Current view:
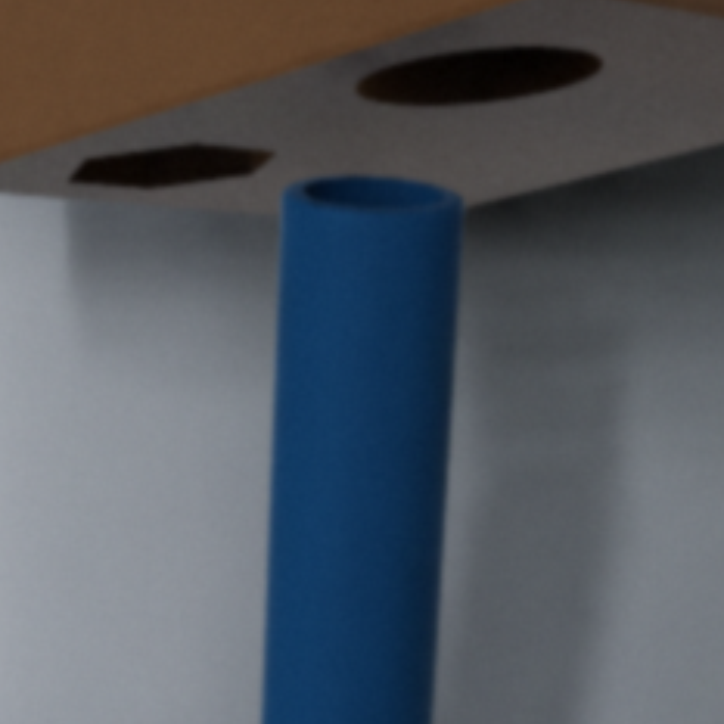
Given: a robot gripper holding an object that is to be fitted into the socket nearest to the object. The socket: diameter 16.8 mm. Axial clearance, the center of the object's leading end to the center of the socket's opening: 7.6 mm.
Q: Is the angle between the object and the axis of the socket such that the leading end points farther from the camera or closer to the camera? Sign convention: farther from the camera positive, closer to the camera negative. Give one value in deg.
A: -22
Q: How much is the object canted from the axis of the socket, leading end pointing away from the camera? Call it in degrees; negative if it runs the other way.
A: -22
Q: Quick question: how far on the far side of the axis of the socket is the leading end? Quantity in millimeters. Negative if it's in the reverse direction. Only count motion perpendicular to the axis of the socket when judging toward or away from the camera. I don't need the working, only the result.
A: -3
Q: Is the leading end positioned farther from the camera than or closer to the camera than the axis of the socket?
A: closer
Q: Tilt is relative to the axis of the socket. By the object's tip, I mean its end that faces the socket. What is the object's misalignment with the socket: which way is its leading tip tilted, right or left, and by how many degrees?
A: Right, 9 degrees
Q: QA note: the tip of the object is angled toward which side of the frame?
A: Right
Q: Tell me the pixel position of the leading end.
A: [373, 193]
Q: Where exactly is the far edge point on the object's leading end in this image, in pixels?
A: [378, 174]
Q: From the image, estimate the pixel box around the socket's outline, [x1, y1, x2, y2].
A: [356, 46, 602, 105]
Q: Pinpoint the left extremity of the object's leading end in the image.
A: [281, 188]
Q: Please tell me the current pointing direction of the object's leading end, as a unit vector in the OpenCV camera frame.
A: [0.05, -0.94, -0.35]
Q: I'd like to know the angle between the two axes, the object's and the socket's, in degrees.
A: 23
